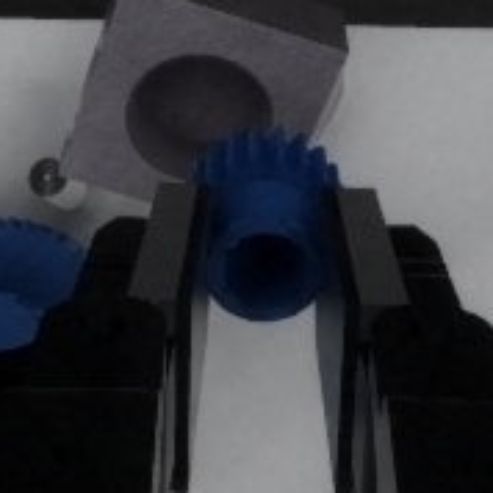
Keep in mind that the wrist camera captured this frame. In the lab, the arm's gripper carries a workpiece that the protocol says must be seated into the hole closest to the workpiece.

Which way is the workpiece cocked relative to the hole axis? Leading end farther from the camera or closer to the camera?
farther
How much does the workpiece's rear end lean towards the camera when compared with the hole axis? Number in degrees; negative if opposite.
6
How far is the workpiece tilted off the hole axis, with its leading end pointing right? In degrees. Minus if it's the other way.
1
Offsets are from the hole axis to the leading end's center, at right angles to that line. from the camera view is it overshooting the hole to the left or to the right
to the right
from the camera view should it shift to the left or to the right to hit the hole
to the left
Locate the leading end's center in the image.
(264, 195)
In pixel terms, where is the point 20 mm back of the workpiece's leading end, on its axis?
(265, 270)
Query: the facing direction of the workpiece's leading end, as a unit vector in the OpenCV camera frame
[0.01, -0.35, 0.94]
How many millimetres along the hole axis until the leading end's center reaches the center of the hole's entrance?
21.7 mm
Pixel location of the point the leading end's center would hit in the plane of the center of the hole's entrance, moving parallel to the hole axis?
(263, 118)
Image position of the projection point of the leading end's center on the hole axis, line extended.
(193, 197)
